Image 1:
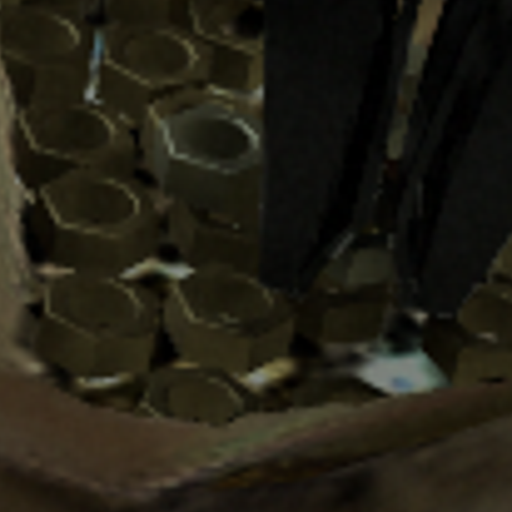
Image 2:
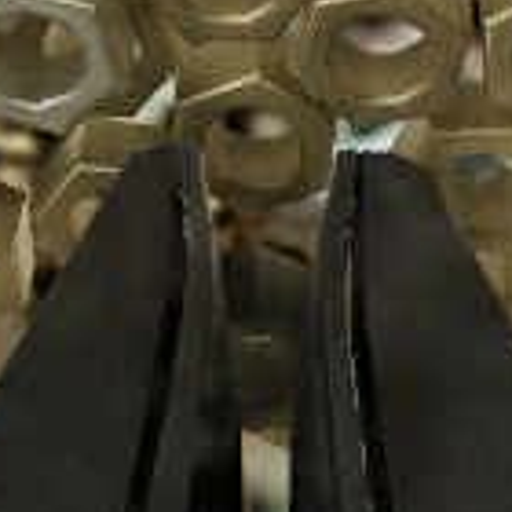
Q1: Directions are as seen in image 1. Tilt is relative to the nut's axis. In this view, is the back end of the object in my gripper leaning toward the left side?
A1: No

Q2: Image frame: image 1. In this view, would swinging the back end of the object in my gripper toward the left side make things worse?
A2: No

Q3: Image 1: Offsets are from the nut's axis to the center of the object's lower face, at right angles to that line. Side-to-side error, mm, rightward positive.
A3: 0.7 mm

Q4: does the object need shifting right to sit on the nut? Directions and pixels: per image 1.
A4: no

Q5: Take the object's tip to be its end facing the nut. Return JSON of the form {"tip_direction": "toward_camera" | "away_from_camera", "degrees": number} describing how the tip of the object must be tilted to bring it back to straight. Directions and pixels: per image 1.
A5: {"tip_direction": "toward_camera", "degrees": 7.3}

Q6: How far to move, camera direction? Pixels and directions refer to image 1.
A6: 4.3 mm away from the camera.
